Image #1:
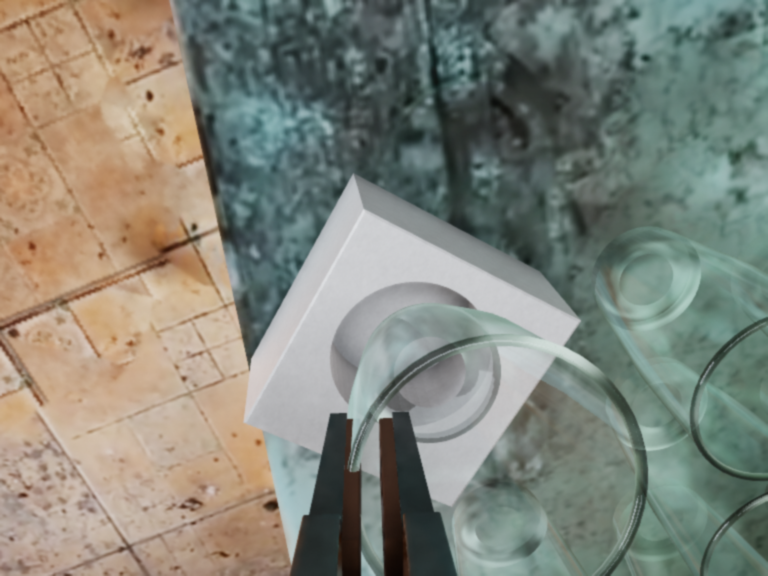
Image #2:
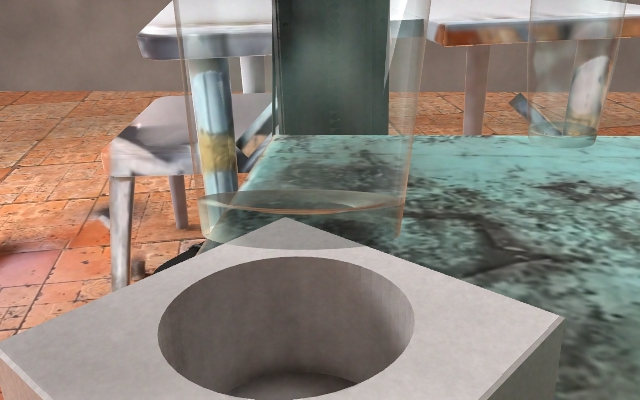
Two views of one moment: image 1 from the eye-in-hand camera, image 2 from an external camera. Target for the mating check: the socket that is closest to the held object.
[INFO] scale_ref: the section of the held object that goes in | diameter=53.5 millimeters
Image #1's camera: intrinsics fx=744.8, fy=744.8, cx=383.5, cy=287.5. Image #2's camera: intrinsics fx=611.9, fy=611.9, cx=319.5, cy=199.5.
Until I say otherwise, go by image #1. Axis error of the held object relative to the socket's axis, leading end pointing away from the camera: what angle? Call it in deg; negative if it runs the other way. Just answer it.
15.2
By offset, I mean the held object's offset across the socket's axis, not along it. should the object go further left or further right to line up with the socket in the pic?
further left
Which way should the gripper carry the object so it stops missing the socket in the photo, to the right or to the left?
It should carry it to the left.
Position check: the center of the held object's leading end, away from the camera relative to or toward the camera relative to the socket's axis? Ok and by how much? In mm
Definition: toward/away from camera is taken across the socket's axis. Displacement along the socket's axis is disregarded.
Toward, 4 mm
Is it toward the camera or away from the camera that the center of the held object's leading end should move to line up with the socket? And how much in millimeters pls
Away, 4 mm
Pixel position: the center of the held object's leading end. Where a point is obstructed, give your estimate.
(427, 368)
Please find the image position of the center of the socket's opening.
(411, 357)
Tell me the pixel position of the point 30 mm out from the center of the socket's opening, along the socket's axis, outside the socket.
(424, 399)
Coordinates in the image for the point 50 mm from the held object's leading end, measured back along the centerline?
(453, 409)
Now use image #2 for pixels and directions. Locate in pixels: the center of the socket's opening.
(287, 314)
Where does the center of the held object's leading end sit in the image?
(301, 231)
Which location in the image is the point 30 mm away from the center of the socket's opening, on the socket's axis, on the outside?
(280, 196)
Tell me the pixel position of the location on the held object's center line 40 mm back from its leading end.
(303, 54)
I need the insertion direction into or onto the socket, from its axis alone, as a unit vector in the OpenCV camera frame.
[0.03, 0.93, 0.37]
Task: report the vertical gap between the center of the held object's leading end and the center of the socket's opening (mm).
19 mm
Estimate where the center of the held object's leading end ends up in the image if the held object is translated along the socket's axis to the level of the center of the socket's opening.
(304, 303)
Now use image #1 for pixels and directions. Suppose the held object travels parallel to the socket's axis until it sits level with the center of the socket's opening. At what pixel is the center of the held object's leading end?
(419, 343)
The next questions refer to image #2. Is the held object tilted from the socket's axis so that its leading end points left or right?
Left
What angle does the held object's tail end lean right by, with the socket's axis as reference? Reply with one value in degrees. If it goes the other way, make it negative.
3.4
